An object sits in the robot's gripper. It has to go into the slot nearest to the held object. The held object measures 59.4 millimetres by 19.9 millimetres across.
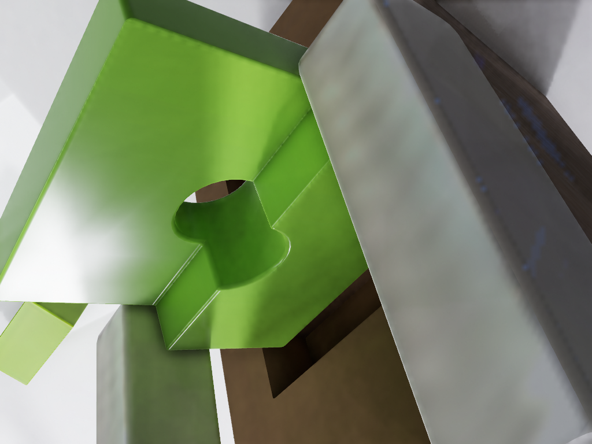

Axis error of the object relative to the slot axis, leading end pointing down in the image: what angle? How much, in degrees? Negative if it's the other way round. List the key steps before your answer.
Leading end at (346, 231)
50 mm back along its center line: (112, 197)
If it were straight, that would be at (121, 129)
The difference has a component of 66.4 px down in the image
At about 6.49 px/mm, that's 66.4 / 6.49 = 10.2 mm
Its back end leans asin(10.2 / 50) = 12° that way, so its leading end points up in the image
So: -12

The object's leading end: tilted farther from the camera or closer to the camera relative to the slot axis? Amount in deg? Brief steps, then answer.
If it were straight, the object would be seen about 51° from end-on
It's seen about 45° from end-on
Its back end leans 51 - 45 = 6° closer to the camera, so its leading end points farther from the camera
So: Farther, 6°

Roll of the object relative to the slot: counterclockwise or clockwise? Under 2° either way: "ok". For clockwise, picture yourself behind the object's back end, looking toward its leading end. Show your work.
Across its leading end, its midline runs from (329, 194) to (366, 271)
Matched to the slot, that would run from (327, 197) to (368, 269)
So it's rolled about 4° clockwise
So: Clockwise

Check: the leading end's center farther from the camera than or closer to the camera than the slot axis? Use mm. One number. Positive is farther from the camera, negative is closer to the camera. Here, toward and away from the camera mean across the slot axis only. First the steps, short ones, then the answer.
Leading end at (346, 231), slot at (346, 283)
Gap along the axis ≈ 9.8 mm
Pushed straight in, it lands at (379, 246)
Its miss has a component of 16.0 px closer to the camera
Scale that way ≈ 3.1 px/mm
Offset = 16.0 / 3.1 = 5.2 mm
So: -5.2

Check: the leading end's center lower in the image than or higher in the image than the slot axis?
Higher

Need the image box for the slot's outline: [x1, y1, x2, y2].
[256, 155, 471, 399]

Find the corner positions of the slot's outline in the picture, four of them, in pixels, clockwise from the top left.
(256, 323), (427, 155), (471, 227), (273, 399)

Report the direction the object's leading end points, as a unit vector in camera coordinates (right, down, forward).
[0.76, 0.11, 0.64]
